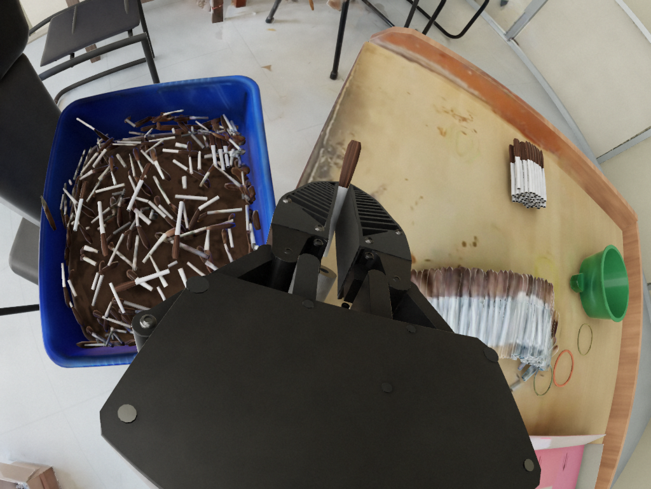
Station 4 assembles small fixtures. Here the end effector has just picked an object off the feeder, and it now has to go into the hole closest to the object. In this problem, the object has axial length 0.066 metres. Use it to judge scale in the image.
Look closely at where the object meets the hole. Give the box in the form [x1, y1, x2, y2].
[260, 190, 360, 290]
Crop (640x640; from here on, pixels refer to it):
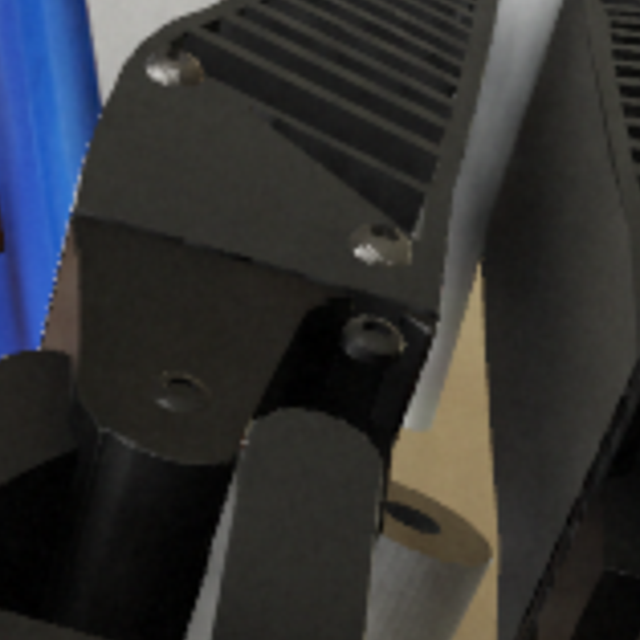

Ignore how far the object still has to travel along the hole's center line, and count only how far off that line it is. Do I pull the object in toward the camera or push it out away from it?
Push it out away from the camera, 4 mm.

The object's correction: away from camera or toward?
Away from the camera.

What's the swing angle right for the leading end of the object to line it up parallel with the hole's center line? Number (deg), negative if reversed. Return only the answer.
-10

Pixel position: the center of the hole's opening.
(412, 518)

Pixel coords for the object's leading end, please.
(406, 421)

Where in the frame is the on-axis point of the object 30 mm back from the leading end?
(499, 95)

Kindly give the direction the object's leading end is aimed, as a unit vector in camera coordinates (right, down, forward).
[-0.26, 0.93, 0.24]

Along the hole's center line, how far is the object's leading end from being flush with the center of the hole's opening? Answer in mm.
9 mm

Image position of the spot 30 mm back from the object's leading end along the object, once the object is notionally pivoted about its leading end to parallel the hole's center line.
(554, 115)

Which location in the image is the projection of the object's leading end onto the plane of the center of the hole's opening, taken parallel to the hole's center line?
(363, 509)

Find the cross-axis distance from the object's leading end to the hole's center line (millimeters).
6 mm
